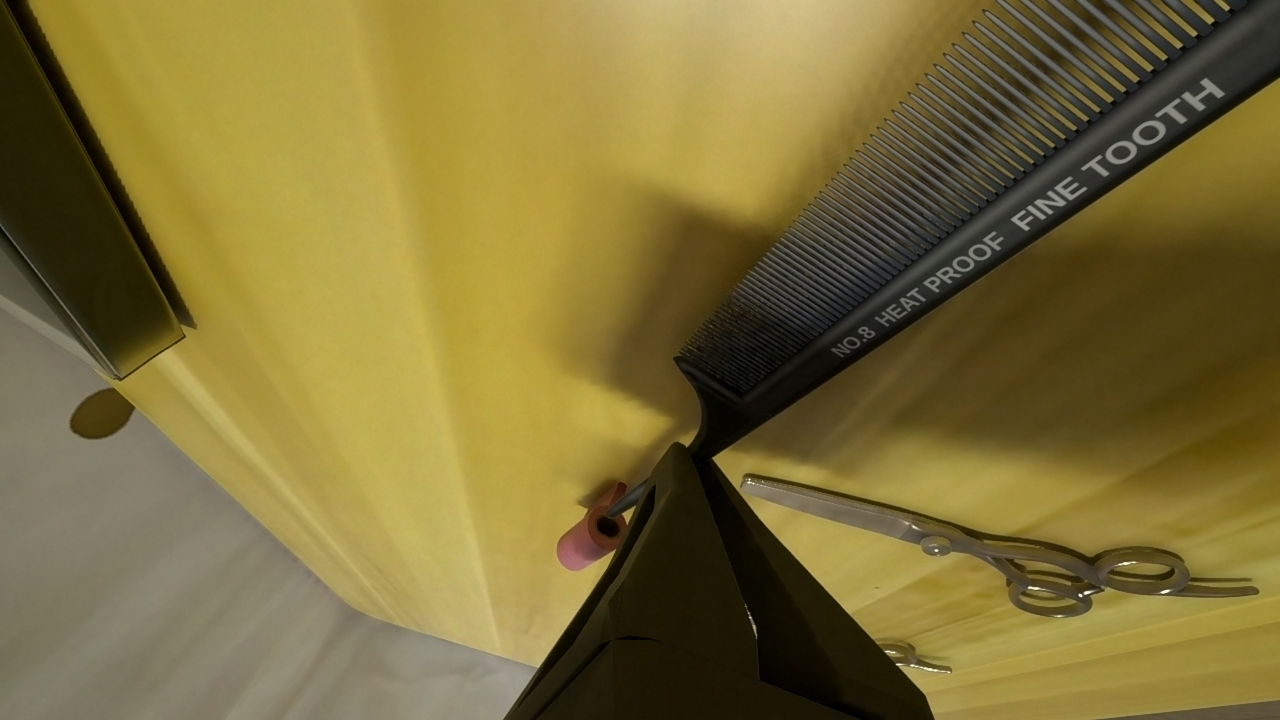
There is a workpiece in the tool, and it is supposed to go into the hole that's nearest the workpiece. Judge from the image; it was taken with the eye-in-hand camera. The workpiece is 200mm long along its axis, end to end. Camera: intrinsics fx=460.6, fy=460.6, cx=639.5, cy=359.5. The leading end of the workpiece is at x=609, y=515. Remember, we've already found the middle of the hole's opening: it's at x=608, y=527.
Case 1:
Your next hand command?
Swing the workpiece's back end 3° right and 4° up in the image, pivoting on its leading end. Shift the workpiece 2 mm right and 3 mm down in the image. Then push it straight in.
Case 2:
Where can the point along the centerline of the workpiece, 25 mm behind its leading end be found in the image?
x=635, y=498
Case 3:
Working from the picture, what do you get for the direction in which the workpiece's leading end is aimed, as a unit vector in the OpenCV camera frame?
[-0.42, 0.50, 0.76]
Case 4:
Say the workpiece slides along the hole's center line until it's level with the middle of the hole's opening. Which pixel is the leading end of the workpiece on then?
x=603, y=519
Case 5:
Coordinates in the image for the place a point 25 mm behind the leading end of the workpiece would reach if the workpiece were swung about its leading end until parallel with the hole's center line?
x=638, y=493
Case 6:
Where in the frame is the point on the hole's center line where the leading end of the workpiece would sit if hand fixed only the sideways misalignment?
x=614, y=522
